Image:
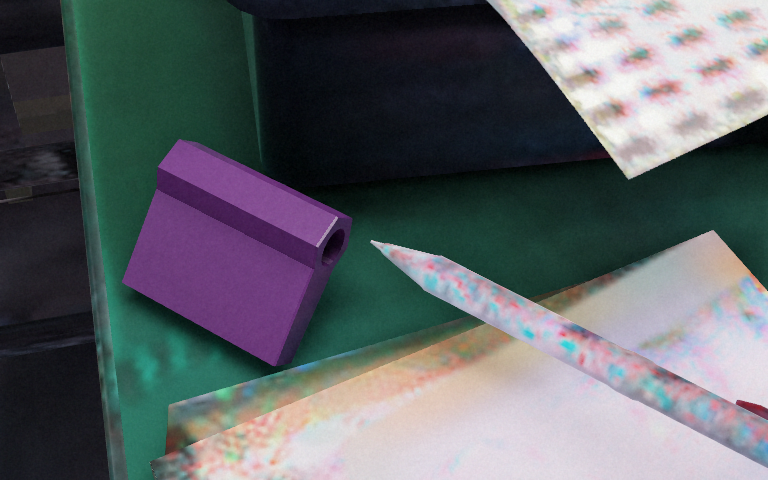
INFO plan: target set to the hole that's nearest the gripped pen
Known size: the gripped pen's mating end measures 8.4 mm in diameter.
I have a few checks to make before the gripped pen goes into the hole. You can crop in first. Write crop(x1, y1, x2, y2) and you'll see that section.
crop(280, 130, 480, 330)
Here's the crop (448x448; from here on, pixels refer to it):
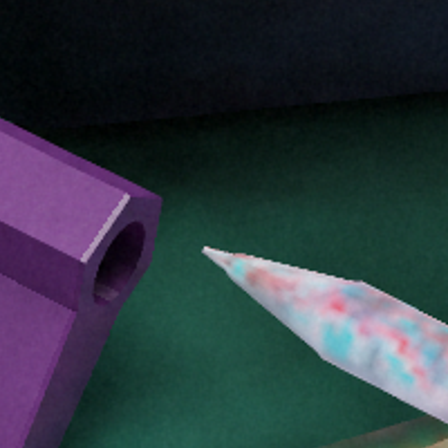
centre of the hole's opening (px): [119, 263]
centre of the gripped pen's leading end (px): [204, 249]
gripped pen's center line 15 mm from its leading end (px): [333, 315]
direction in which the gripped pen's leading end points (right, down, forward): [-0.85, -0.43, 0.32]
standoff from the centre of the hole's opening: 8 mm
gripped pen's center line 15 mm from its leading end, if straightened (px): [334, 313]
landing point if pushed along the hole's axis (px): [137, 216]
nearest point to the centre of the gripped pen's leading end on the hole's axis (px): [185, 296]
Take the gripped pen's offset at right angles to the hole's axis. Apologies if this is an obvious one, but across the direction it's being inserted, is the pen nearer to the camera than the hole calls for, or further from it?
nearer
